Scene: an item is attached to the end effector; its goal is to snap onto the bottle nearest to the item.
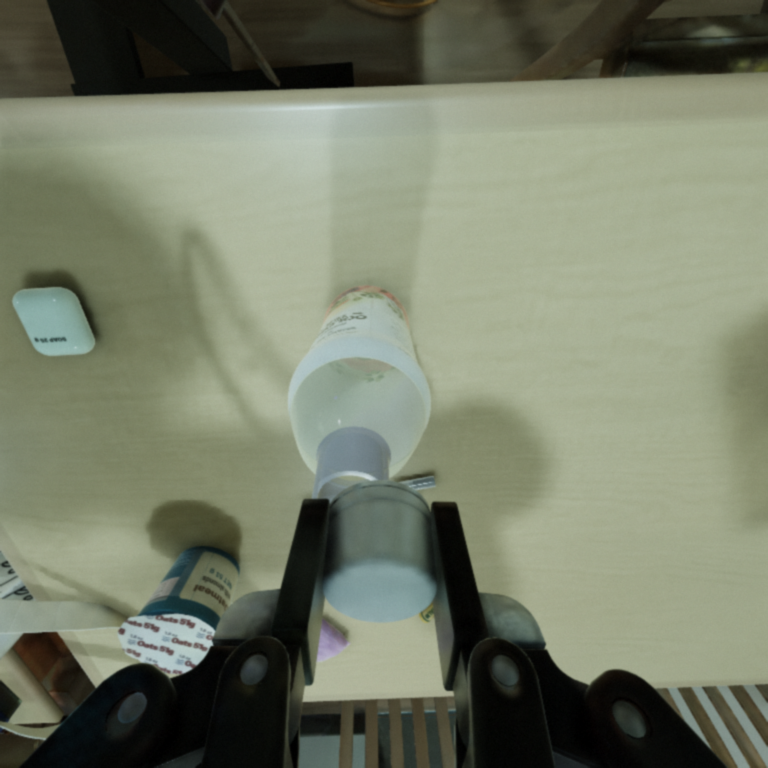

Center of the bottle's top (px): (351, 502)
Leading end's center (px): (378, 515)
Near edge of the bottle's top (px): (352, 470)
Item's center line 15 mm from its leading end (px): (378, 561)
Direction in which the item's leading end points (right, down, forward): [0.00, -0.52, 0.85]
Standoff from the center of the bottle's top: 3.6 mm
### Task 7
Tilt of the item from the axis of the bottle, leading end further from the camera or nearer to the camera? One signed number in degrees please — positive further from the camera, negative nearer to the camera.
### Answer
-6
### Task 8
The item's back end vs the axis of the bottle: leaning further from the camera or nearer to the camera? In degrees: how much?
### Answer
6 deg further
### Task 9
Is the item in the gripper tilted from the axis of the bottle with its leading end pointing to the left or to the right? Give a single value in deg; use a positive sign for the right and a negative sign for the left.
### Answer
+1
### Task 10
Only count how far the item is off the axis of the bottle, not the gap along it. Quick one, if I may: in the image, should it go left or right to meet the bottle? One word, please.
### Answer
left
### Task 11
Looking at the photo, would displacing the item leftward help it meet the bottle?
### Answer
Yes
